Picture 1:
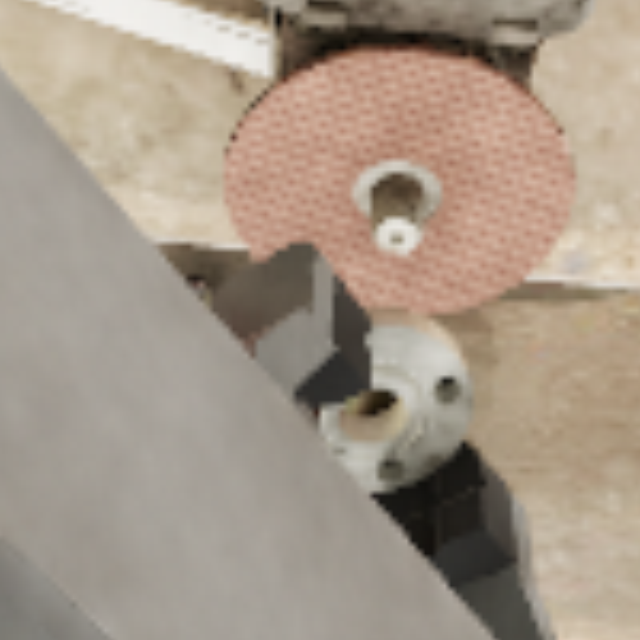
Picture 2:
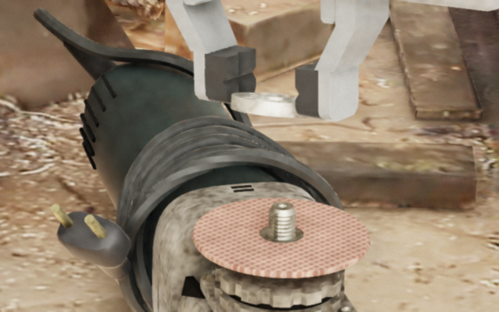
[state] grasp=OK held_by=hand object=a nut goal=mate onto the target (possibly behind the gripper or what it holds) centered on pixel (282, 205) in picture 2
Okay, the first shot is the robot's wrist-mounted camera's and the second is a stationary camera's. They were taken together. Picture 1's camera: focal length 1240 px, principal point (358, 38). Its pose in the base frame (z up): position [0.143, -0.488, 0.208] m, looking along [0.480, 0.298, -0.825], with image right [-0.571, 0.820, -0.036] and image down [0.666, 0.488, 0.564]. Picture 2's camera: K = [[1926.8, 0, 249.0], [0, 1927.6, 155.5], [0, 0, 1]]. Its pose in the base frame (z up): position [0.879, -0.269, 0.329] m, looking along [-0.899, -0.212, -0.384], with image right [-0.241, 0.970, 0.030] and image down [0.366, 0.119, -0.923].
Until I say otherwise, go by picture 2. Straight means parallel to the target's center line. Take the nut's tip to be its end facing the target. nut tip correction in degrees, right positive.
3
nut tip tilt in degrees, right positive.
-3
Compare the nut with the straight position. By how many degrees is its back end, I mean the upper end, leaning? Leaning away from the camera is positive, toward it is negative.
+15°
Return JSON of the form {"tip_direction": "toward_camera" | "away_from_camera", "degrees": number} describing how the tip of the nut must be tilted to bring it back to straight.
{"tip_direction": "away_from_camera", "degrees": 15}
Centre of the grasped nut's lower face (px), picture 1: (368, 390)
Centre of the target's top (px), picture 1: (397, 236)
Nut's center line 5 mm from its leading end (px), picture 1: (372, 411)
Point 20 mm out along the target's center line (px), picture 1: (396, 323)
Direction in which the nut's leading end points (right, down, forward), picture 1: [-0.12, -0.36, 0.92]
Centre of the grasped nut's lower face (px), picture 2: (273, 112)
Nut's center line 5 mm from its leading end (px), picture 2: (274, 97)
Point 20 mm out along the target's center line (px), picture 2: (284, 154)
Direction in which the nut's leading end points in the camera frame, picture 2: [-0.09, 0.99, 0.13]
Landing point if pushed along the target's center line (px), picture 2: (269, 204)
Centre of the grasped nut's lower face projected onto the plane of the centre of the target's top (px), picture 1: (374, 226)
